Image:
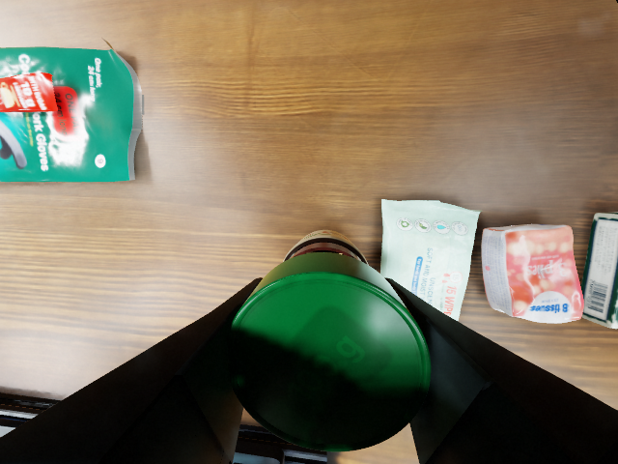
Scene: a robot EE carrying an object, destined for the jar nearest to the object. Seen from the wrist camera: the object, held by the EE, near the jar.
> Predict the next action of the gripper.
Tilt the object's back end 4° to the near side, pivoting on its leading end. Shift the object 0.7 mm left. Then slide it straight on.

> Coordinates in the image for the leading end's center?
(323, 327)

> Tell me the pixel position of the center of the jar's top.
(323, 296)

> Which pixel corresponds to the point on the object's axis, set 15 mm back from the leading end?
(322, 356)

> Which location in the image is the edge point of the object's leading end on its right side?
(404, 334)

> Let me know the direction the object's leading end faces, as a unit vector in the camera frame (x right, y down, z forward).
[0.10, -0.16, 0.98]

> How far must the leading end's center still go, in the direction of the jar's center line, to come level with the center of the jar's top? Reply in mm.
29.5 mm

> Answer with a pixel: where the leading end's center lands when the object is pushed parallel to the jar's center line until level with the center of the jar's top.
(324, 296)
